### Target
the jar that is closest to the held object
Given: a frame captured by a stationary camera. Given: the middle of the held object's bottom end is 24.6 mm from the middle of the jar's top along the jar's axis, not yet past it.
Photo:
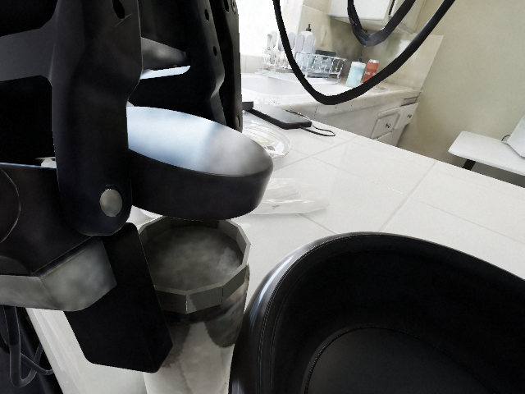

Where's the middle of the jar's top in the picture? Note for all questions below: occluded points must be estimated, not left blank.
(191, 244)
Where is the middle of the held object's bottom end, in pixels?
(186, 173)
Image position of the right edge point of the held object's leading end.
(260, 186)
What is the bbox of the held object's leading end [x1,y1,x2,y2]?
[90, 140, 262, 221]
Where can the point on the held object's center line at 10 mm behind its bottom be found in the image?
(193, 139)
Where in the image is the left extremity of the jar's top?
(125, 248)
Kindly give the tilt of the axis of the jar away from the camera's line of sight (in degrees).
48°
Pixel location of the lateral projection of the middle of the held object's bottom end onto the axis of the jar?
(190, 176)
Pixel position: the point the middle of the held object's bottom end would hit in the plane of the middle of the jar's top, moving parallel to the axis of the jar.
(187, 240)
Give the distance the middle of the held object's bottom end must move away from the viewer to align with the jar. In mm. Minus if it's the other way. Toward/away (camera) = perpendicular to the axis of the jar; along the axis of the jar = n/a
-2.0
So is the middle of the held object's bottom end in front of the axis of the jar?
no
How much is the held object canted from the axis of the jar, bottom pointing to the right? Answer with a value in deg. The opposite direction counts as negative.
-11
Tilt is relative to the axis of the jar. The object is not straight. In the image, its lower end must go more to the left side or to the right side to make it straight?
right
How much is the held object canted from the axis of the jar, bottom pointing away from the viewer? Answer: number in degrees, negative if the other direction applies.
0
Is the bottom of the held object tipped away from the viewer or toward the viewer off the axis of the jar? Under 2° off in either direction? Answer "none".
none
